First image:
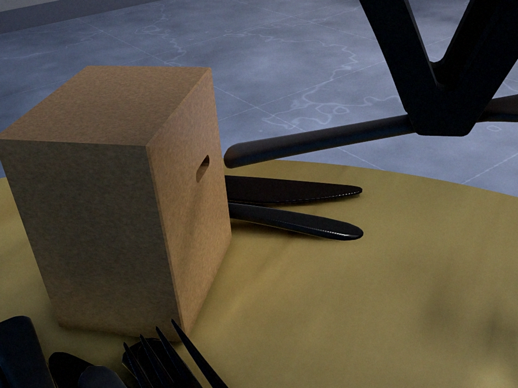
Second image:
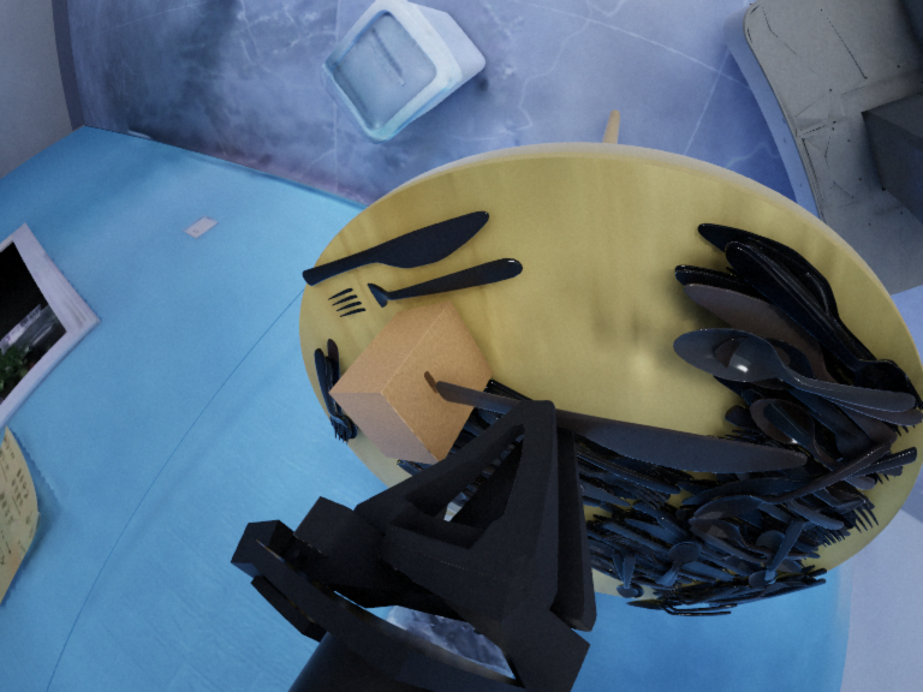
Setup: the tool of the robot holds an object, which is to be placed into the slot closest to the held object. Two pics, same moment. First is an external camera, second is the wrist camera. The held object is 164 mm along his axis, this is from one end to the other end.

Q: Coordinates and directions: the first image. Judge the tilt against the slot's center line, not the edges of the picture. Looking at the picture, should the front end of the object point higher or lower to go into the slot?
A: higher

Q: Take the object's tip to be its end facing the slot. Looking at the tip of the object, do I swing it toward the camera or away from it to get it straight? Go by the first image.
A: Toward

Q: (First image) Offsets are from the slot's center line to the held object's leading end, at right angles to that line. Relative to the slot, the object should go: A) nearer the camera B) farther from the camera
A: B

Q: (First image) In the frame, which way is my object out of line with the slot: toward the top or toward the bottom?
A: top

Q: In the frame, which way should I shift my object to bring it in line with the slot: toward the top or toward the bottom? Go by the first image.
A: bottom

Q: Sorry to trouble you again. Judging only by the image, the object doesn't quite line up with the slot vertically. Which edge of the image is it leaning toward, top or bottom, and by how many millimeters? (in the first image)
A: Top, 4.4 mm
